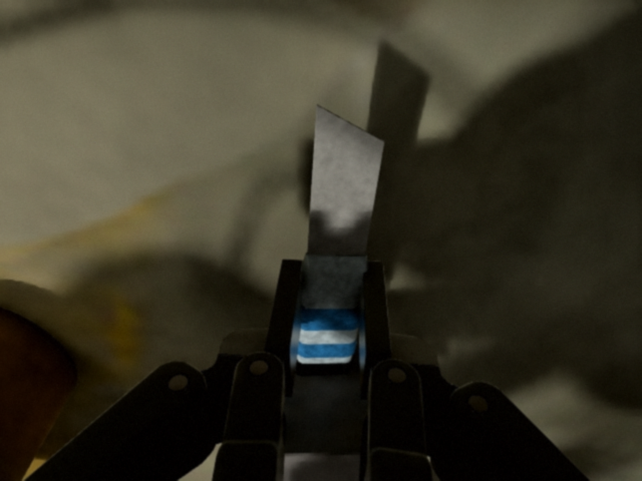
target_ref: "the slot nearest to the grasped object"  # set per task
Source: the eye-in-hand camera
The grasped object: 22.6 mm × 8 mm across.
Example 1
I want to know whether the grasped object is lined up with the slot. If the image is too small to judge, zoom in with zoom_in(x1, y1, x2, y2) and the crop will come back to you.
zoom_in(230, 210, 450, 430)
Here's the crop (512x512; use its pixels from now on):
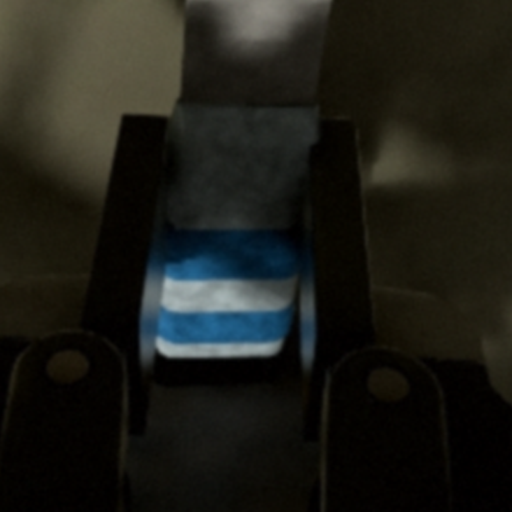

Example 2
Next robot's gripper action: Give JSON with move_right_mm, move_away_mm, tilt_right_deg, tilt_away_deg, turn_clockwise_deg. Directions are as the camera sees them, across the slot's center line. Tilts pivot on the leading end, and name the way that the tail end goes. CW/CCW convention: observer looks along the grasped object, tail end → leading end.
{"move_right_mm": -0.4, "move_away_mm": 0.5, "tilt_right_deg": -10, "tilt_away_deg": 3, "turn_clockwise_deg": 5}

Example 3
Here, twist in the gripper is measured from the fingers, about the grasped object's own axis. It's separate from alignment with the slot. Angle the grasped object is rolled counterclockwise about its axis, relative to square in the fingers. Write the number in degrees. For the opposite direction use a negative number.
7

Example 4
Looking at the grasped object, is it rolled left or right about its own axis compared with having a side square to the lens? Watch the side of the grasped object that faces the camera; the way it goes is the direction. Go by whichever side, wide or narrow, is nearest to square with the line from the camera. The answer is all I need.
Right
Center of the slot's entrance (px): (218, 362)
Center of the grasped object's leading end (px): (218, 347)
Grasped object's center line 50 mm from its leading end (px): (245, 119)
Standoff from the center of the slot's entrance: 4.4 mm
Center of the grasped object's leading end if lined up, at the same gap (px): (215, 345)
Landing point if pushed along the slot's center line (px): (221, 364)
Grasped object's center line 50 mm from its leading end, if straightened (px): (181, 114)
